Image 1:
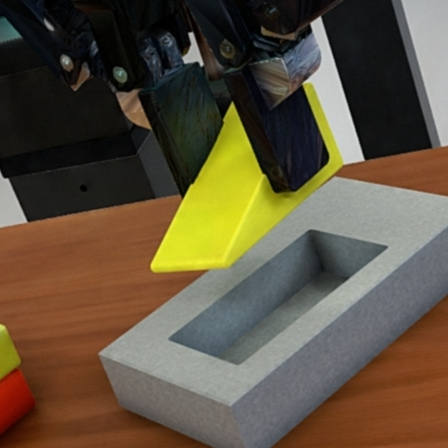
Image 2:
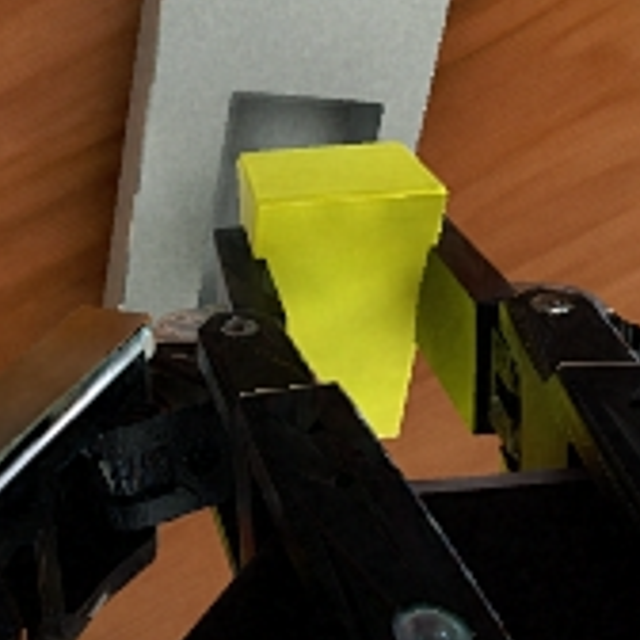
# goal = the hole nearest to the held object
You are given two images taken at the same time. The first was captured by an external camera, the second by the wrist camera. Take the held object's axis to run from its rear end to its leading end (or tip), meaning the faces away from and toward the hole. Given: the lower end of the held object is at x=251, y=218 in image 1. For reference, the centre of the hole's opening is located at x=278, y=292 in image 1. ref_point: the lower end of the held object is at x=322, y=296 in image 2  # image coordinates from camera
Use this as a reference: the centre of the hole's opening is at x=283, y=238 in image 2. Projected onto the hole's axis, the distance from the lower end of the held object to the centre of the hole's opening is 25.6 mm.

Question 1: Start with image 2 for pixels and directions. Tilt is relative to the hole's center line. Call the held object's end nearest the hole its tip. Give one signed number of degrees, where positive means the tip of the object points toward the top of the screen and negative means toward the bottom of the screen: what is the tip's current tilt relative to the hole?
-2
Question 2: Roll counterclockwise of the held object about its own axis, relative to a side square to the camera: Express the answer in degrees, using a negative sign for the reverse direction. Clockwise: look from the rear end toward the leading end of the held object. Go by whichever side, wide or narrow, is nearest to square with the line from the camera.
-20
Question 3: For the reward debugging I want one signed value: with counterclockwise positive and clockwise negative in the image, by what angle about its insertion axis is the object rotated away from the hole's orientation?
11°
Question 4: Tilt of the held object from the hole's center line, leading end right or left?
Right
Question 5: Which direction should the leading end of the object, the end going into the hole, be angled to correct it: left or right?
left
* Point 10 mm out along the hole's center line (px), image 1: x=268, y=264
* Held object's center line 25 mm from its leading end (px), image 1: x=217, y=140
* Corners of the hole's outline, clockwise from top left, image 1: x=165, y=339, x=310, y=228, x=389, y=246, x=241, y=366
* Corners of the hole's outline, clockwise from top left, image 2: x=231, y=89, x=384, y=103, x=328, y=370, x=187, y=365
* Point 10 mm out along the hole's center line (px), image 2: x=298, y=258
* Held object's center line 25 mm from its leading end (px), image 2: x=352, y=364
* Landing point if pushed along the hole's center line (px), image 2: x=281, y=239
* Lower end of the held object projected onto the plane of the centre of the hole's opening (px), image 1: x=276, y=293
